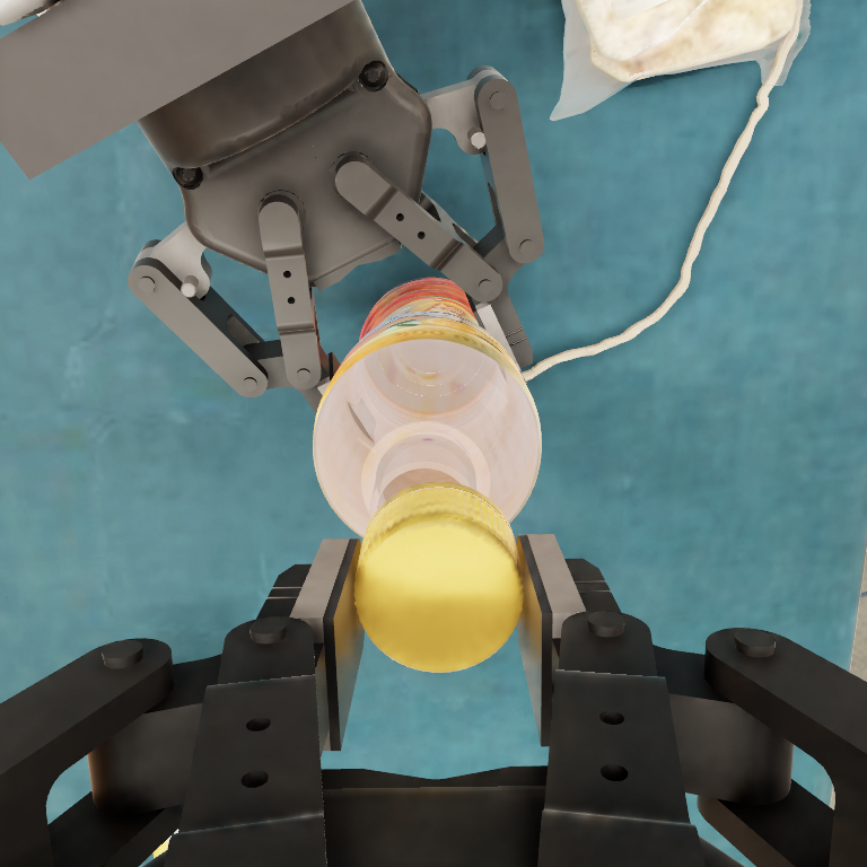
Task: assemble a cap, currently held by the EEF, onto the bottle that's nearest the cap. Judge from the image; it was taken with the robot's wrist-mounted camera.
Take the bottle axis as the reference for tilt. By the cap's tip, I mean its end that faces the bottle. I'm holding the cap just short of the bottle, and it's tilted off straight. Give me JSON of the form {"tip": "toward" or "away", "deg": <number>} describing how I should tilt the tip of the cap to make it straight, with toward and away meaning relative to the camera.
{"tip": "toward", "deg": 4.0}
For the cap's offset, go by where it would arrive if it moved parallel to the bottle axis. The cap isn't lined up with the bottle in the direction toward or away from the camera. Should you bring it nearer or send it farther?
Farther
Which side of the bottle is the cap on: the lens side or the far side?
the lens side
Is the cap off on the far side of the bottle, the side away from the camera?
No
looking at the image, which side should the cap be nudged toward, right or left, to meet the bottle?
left
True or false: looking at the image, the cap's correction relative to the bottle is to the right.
False
